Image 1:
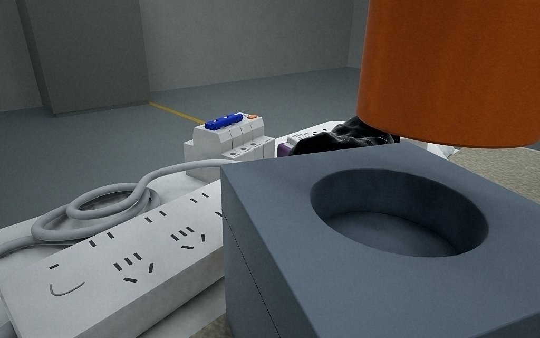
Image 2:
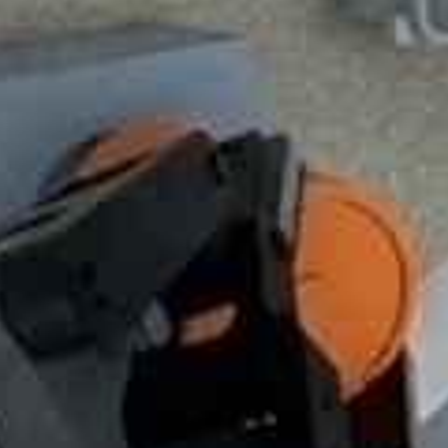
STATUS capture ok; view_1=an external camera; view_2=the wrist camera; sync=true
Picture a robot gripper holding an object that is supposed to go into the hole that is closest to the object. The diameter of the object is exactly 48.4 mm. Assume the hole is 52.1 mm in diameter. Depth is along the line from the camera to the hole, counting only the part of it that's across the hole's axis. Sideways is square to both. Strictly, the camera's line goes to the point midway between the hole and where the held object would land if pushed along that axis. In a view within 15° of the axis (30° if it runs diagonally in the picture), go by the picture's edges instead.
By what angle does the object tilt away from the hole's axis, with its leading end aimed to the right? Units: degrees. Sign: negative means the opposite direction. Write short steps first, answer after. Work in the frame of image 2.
Leading end at (159, 210)
50 mm back along its center line: (241, 263)
If it were straight, that would be at (245, 263)
The difference has a component of 4.3 px to the left
At about 4.33 px/mm, that's 4.3 / 4.33 = 1.0 mm
Its back end leans asin(1.0 / 50) = 1° that way, so its leading end points to the right
So: 1
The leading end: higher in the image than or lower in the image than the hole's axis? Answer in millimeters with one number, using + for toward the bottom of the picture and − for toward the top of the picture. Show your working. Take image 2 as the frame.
Leading end at (159, 210), hole at (123, 223)
Gap along the axis ≈ 26.7 mm
Pushed straight in, it lands at (124, 188)
Its miss has a component of 34.4 px toward the top of the picture
Scale that way ≈ 3.48 px/mm
Offset = 34.4 / 3.48 = 9.9 mm
So: -9.9
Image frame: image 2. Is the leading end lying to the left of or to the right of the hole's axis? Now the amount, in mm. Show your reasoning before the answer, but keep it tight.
Leading end at (159, 210), hole at (123, 223)
Gap along the axis ≈ 26.7 mm
Pushed straight in, it lands at (124, 188)
Its miss has a component of 1.4 px to the right
Scale that way ≈ 3.43 px/mm
Offset = 1.4 / 3.43 = 0.4 mm
So: 0.4 mm right
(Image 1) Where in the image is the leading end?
(440, 120)
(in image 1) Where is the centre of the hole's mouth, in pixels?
(393, 202)
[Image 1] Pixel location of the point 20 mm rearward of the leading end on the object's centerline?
(457, 47)
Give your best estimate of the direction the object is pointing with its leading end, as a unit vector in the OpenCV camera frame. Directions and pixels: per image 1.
[-0.02, 0.92, 0.40]
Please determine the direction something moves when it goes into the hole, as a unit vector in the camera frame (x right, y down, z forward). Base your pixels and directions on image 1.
[-0.02, 0.91, 0.42]
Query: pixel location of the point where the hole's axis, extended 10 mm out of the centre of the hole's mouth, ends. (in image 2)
(135, 232)
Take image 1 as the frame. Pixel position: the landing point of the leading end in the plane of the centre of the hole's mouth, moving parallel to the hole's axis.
(421, 200)
